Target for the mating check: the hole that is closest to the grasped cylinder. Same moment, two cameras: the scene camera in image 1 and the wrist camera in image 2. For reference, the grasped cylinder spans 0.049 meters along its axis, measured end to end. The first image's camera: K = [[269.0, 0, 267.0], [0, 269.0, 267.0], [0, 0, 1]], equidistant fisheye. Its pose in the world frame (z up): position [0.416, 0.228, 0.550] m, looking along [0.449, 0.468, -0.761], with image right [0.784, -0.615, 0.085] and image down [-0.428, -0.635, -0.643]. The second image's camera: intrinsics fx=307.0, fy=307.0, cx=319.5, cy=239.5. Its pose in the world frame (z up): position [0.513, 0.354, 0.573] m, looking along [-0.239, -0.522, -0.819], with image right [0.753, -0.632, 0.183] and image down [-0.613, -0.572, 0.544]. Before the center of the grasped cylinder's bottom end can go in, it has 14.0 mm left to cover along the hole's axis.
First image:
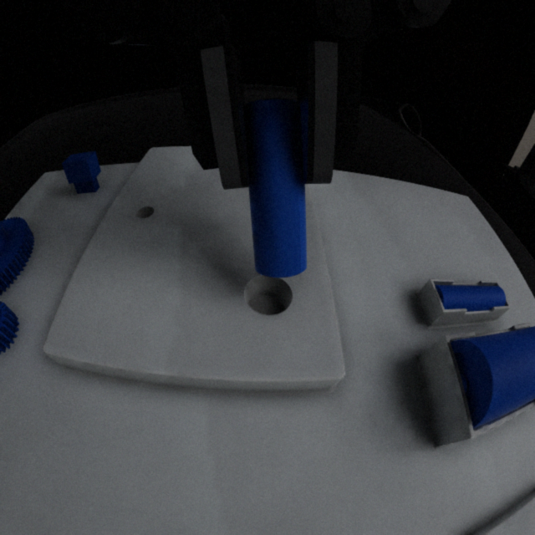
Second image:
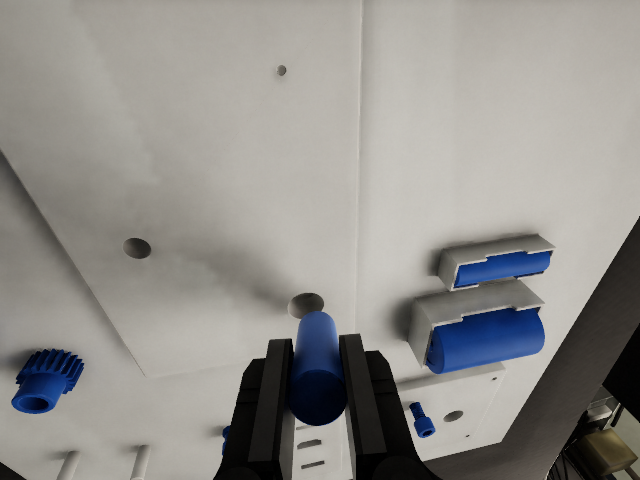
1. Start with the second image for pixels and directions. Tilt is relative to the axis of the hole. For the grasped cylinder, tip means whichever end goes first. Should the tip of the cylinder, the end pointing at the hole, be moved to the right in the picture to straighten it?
No

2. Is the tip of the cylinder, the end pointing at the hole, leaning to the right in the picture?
Yes

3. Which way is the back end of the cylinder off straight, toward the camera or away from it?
Toward the camera, by 29°.

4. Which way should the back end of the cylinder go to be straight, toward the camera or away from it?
Away from the camera, by 29°.
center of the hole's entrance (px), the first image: (268, 293)
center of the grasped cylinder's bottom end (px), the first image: (280, 268)
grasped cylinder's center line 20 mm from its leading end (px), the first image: (277, 204)
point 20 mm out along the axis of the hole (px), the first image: (274, 255)
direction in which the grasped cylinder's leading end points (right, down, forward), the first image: [0.06, 0.93, 0.36]
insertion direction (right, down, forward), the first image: [-0.08, 0.64, 0.76]
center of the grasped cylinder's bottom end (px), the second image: (317, 328)
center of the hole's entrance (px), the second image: (306, 306)
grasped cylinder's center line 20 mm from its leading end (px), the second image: (317, 350)
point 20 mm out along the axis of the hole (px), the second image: (313, 341)
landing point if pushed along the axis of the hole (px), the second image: (311, 305)
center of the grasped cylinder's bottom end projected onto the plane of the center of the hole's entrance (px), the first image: (276, 293)
